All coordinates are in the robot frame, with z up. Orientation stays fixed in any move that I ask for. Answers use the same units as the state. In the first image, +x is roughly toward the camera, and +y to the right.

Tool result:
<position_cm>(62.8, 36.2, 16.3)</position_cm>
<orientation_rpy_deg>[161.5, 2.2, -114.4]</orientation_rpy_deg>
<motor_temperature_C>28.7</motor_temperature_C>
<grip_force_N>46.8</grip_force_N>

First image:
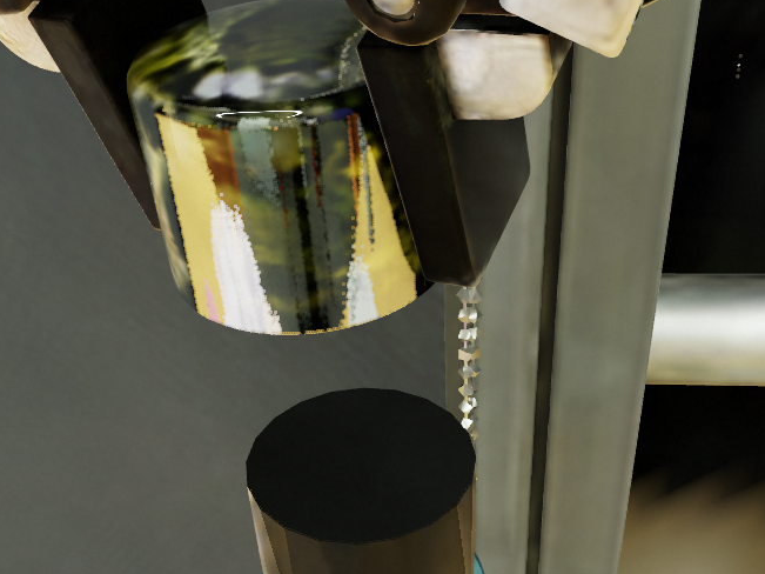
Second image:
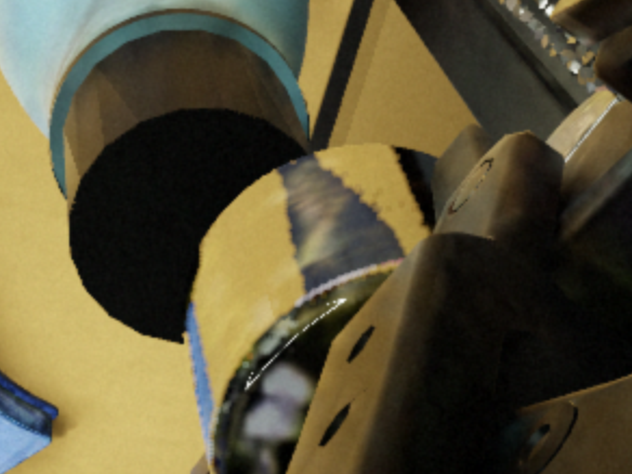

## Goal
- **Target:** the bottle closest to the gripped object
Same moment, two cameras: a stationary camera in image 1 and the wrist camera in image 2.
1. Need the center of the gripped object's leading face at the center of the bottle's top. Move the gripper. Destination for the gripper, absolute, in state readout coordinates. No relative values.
(64.2, 36.8, 13.7)
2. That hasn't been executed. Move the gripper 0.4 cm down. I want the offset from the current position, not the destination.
(0.0, 0.0, -0.4)
